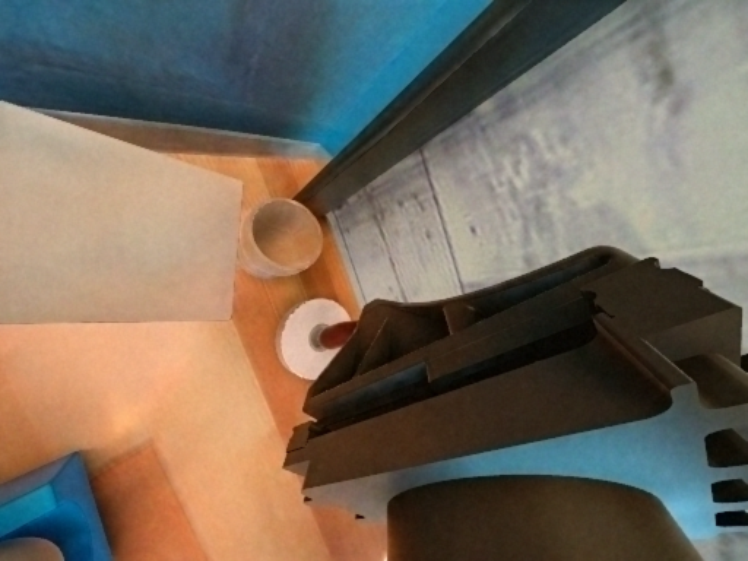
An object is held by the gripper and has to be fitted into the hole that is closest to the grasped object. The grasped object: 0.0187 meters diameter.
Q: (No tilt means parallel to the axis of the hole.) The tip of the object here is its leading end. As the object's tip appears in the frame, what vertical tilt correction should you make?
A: Tip tilted up
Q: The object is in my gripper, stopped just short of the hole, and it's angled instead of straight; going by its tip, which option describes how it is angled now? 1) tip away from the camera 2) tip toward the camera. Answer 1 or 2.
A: 2
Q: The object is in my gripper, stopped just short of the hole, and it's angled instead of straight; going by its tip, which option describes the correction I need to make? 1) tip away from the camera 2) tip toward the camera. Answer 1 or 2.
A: 1
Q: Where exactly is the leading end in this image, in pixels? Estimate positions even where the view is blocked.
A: [326, 339]
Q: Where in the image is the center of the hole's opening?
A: [321, 337]
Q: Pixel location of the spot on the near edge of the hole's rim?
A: [311, 336]
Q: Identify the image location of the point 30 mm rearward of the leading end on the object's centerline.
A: [350, 331]
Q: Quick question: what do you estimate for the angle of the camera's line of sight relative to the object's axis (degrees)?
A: 37°
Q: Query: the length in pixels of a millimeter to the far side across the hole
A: 1.1
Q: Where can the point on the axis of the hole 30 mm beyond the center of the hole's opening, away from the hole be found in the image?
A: [340, 340]
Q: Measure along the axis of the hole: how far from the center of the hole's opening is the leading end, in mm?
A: Hard to tell at this size: about 0 to 14 mm. A closer look would settle it.
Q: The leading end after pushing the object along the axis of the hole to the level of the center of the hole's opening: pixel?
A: [319, 338]
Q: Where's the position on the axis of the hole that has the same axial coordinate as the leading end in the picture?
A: [328, 338]
